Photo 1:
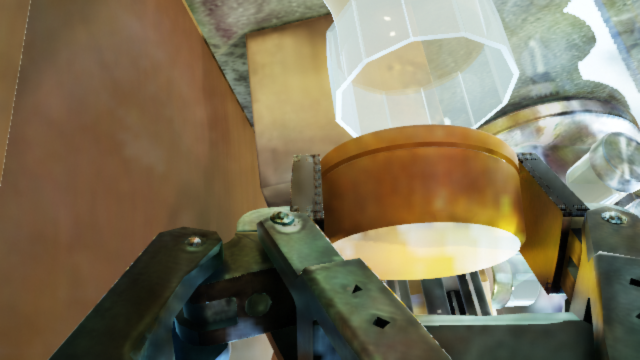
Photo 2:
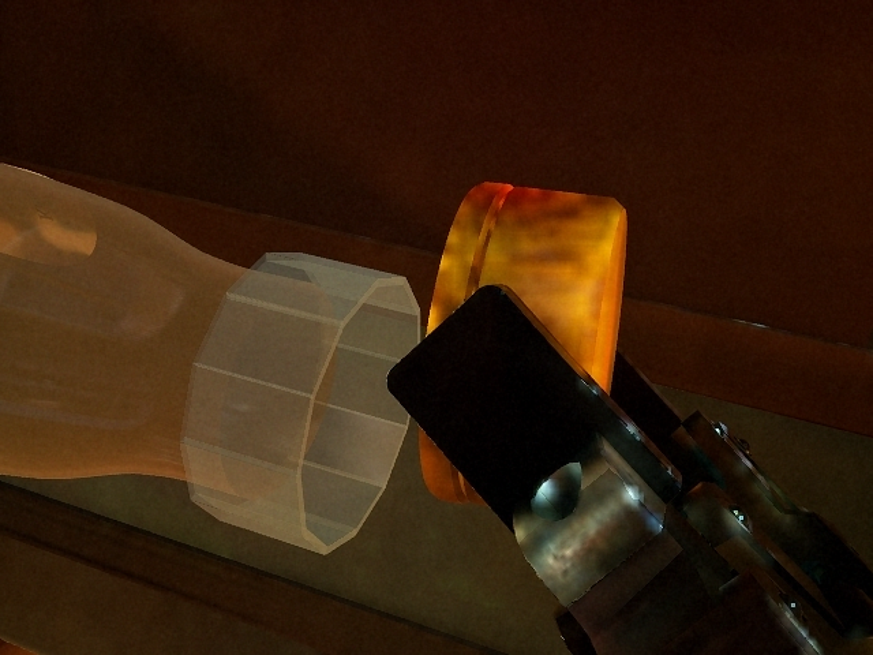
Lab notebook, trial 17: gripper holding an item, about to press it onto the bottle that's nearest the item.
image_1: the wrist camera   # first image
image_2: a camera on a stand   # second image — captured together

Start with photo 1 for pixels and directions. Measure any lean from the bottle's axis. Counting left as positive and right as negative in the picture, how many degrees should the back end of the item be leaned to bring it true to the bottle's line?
-7°
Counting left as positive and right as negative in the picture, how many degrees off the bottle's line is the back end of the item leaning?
7°
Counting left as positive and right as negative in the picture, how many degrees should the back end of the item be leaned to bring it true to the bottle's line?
-7°
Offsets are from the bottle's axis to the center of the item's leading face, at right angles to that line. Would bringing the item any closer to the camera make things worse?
No
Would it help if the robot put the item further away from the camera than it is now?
No
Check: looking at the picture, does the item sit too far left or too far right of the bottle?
Too far left
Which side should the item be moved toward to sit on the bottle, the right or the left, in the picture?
right
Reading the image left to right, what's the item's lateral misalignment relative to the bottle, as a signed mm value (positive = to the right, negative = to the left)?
-7.5 mm
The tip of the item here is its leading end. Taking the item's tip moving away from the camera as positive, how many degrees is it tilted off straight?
-3°
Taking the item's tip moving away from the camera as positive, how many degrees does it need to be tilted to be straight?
3°
